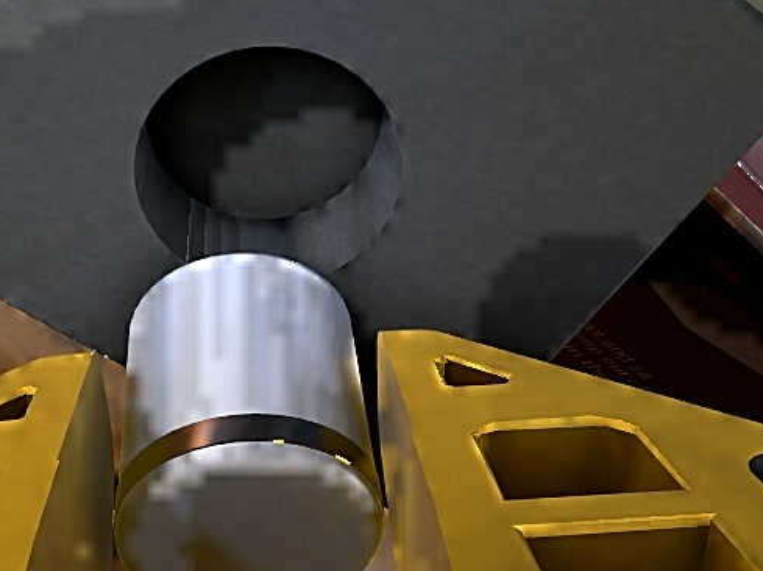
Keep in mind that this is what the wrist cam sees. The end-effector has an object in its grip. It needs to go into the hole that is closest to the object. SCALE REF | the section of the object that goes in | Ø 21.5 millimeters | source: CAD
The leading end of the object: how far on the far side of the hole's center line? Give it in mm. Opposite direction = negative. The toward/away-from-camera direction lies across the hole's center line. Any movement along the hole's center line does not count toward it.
16
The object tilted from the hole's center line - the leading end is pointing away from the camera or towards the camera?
towards
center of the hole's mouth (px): (268, 172)
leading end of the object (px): (240, 330)
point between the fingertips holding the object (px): (241, 375)
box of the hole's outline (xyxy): [134, 46, 402, 286]
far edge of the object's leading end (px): (243, 403)
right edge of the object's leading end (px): (350, 324)
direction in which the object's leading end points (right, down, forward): [-0.04, -0.53, 0.84]
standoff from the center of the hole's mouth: 3 mm
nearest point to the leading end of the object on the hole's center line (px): (269, 185)
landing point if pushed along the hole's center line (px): (240, 314)
